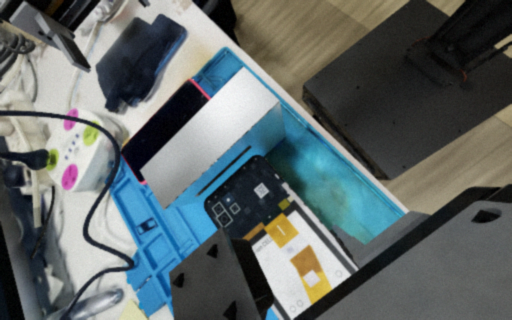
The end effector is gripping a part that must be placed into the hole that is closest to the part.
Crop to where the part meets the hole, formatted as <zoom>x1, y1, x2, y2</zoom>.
<zoom>90, 60, 350, 320</zoom>
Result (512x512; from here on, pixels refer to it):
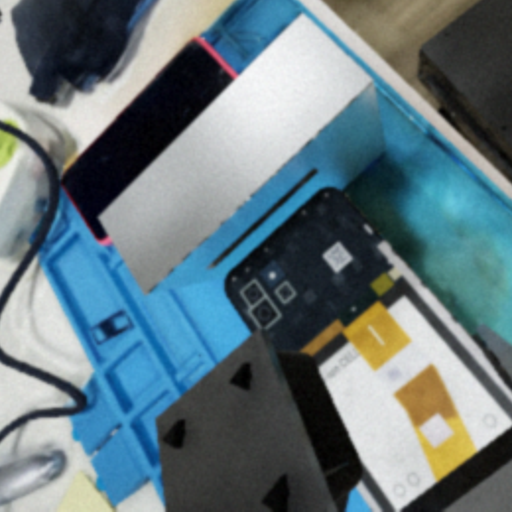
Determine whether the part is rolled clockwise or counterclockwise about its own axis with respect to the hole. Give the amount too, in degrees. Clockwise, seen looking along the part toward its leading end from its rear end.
0°
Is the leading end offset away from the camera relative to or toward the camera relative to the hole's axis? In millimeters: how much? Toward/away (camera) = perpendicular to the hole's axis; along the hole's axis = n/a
Unclear from this view: probably between 14 mm toward and 1 mm toward. I'd look again from closer, or from another side.
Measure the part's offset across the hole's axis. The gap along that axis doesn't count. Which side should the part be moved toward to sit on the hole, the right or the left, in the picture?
left
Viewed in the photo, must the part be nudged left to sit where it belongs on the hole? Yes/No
Yes
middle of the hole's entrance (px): (261, 220)
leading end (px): (275, 232)
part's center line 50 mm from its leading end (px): (342, 319)
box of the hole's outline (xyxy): [204, 167, 319, 269]
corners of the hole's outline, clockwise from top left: (204, 269), (314, 167), (319, 170), (214, 268)
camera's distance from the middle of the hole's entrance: 16.0 cm
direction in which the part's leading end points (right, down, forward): [-0.63, -0.73, 0.25]
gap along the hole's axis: 10 mm
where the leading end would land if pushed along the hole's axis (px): (262, 215)
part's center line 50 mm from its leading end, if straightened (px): (343, 319)
